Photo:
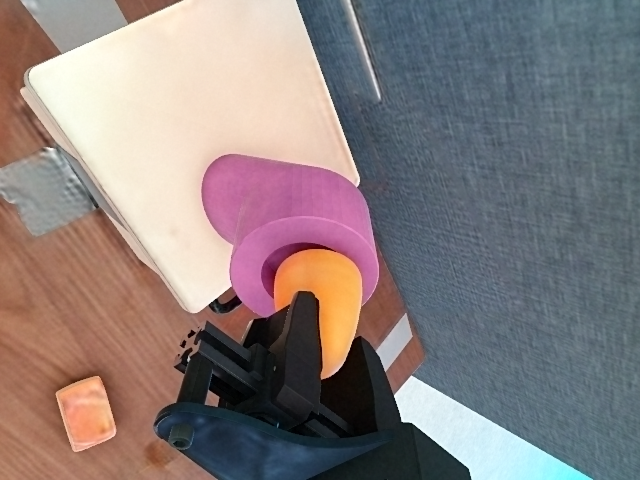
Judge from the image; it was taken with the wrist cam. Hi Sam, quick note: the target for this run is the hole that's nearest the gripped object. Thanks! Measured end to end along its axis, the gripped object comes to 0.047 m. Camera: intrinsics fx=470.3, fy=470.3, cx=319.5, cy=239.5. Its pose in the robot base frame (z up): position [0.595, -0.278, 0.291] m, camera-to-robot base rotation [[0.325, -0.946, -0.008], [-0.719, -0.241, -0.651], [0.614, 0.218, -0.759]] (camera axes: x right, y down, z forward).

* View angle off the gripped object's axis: 41 deg
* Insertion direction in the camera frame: [-0.02, -0.63, 0.78]
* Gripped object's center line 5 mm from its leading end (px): x=317, y=291
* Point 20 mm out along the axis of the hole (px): x=304, y=313
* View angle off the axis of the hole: 43 deg

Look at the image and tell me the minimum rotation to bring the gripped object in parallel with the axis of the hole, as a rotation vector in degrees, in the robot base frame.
[2, -2, 2]

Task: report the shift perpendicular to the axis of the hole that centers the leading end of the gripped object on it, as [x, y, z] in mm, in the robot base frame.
[-1.9, 3.9, -3.2]
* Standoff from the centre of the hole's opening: 3 mm
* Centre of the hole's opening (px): x=304, y=277
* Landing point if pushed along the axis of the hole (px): x=317, y=277

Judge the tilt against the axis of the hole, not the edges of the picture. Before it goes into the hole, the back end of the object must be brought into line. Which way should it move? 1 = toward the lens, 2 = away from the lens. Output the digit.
2

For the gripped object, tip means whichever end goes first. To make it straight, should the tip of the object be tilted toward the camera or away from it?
The tip should be tilted 3° toward the camera.
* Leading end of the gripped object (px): x=317, y=282

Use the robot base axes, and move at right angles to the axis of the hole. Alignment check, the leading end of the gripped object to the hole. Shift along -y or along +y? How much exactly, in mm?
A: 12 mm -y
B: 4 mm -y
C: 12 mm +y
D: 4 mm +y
D

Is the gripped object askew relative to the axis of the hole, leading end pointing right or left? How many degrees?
Right, 1 deg
